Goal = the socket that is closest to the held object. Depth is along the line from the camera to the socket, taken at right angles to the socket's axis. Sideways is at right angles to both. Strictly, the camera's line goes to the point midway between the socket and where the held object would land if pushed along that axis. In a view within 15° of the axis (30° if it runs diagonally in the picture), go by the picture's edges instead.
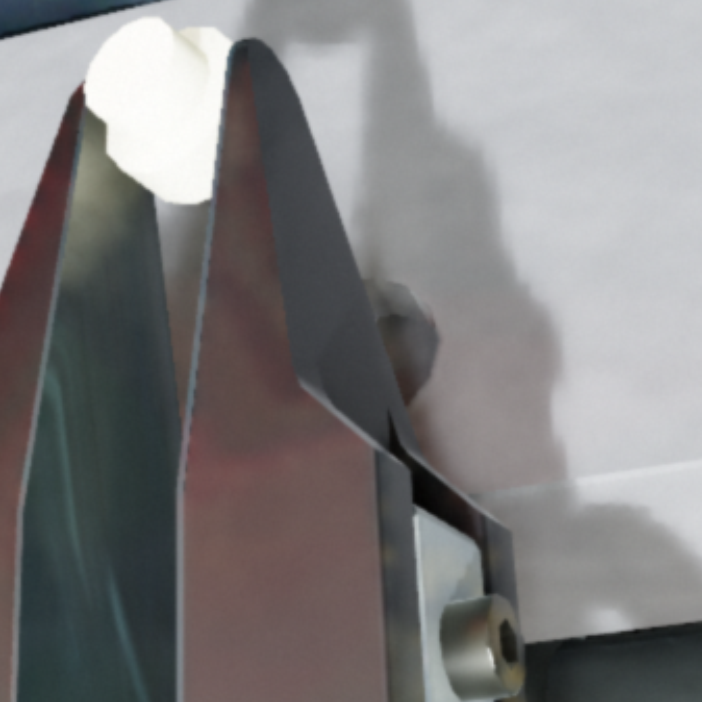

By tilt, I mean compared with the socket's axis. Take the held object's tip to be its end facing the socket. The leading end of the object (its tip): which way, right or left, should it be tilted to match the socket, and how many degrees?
Left, 14.7°
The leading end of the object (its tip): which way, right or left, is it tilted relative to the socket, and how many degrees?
Right, 14.7°
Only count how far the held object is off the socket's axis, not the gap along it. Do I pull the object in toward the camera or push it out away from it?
Push it out away from the camera, 4.9 mm.
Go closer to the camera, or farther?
Farther.
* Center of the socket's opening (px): [351, 355]
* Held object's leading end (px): [216, 135]
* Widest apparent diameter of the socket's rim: 183 px
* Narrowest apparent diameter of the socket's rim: 142 px
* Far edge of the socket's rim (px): [314, 296]
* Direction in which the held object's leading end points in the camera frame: [0.57, 0.52, 0.64]
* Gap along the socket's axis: 35.2 mm
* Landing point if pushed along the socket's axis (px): [379, 390]
